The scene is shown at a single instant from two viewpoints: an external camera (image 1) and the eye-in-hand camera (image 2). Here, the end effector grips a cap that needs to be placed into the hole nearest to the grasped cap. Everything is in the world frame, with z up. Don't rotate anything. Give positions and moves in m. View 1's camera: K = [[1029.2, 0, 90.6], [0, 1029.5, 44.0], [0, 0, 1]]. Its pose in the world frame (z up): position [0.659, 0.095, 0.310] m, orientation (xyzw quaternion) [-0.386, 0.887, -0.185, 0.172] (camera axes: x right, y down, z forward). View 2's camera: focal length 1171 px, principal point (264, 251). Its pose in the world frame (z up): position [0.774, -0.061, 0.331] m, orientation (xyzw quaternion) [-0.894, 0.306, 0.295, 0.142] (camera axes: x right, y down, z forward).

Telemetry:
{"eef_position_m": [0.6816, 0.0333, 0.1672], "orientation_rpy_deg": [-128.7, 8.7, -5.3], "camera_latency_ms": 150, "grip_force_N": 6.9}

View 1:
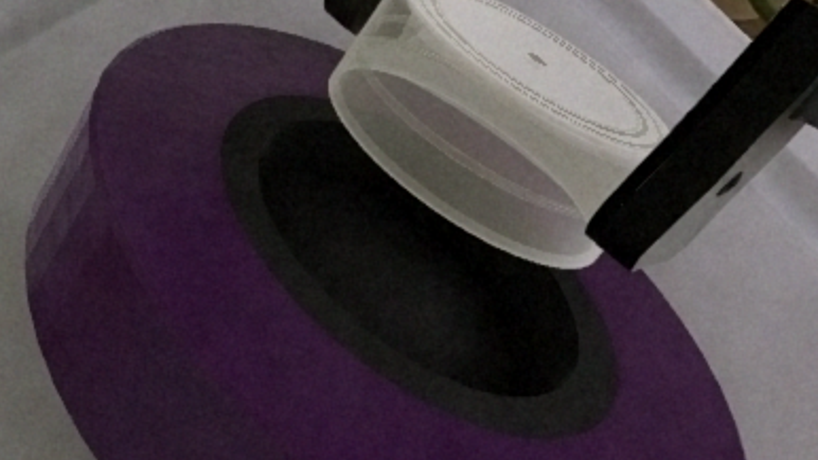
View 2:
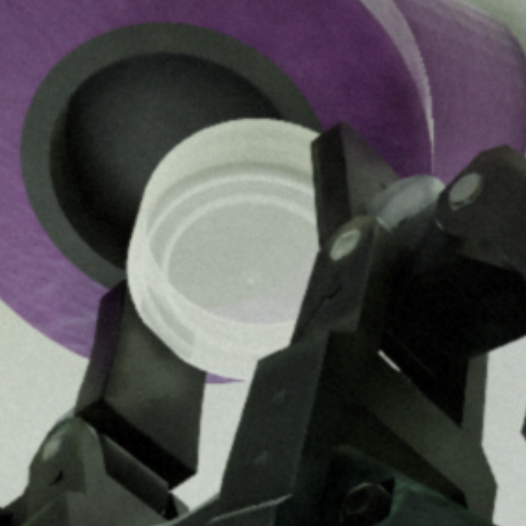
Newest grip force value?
6.9 N

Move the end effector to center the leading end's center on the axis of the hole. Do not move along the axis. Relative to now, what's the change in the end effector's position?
[-0.0051, 0.0125, 0.0120]
